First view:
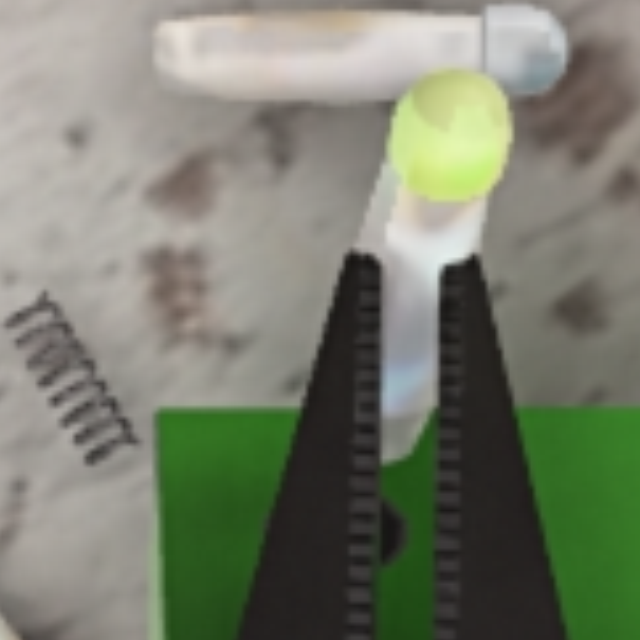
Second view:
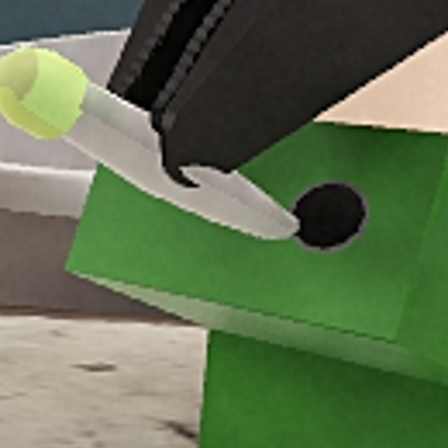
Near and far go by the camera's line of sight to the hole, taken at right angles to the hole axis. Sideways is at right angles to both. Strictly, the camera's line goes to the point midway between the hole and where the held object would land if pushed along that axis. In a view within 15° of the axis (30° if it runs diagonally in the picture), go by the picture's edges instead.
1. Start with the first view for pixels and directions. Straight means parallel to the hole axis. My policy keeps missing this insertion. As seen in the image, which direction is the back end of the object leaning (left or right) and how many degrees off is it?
Right, 4.6 degrees

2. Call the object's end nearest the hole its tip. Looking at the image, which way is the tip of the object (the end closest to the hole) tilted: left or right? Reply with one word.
left

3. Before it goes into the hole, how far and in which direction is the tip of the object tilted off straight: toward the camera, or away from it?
2.2° away from the camera

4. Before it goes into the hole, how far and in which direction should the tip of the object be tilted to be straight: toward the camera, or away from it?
2.2° toward the camera

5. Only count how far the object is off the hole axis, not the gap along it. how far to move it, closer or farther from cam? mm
closer, 2.8 mm

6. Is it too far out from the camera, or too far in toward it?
Too far out from the camera, 2.8 mm.

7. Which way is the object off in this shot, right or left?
It's off to the right.

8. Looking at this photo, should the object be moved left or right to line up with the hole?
It should be moved left.

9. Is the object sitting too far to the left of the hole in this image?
No
